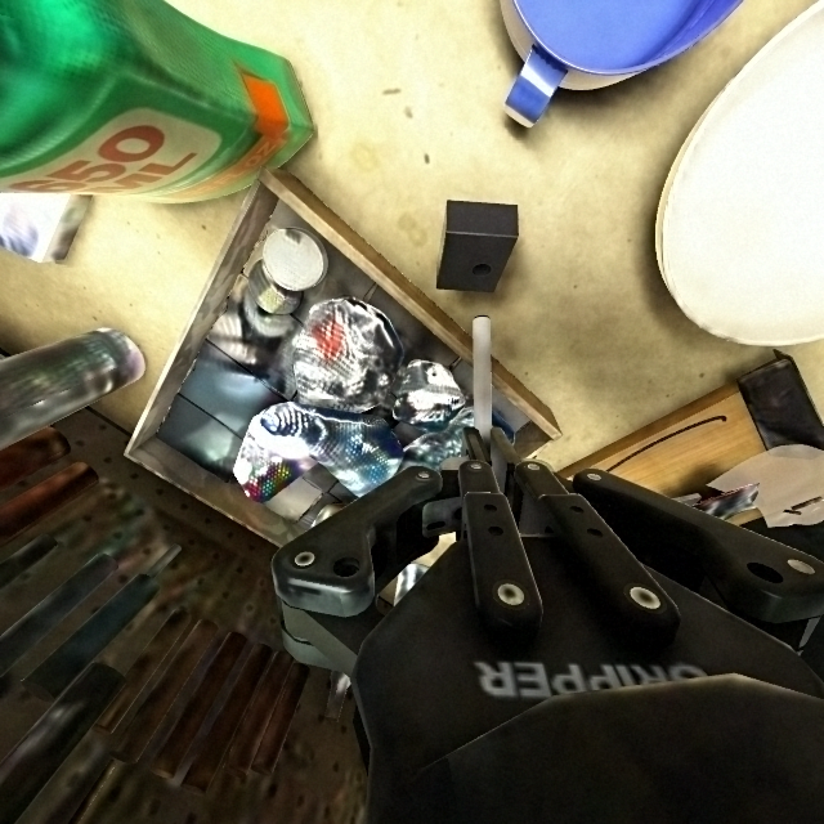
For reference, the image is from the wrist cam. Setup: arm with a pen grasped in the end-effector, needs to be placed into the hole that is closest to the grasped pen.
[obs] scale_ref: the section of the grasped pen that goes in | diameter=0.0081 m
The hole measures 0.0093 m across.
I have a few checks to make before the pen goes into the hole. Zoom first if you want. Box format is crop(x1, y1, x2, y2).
crop(380, 210, 560, 390)
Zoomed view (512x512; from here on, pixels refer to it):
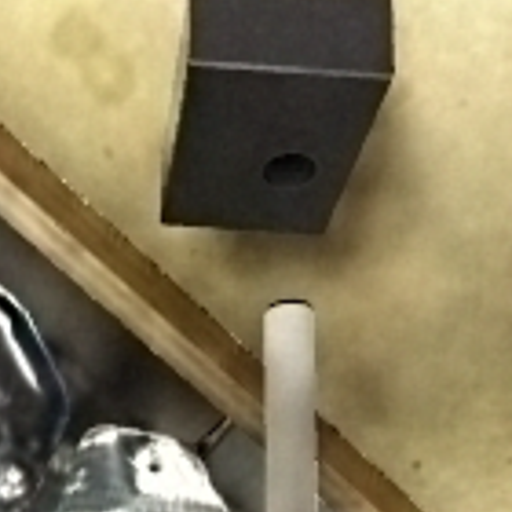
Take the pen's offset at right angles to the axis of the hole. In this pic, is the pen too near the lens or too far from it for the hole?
Too near
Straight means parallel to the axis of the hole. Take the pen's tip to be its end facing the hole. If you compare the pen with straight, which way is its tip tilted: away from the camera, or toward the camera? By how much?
Toward the camera, 7.0 degrees
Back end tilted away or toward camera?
away
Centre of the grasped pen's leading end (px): (289, 307)
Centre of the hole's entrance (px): (289, 171)
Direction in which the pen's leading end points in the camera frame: [0.02, -0.99, 0.14]
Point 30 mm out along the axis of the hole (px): (289, 323)
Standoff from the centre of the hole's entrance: 28 mm
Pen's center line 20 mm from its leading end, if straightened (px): (289, 416)
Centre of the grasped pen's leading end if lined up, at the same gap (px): (289, 313)
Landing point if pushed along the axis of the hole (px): (288, 163)
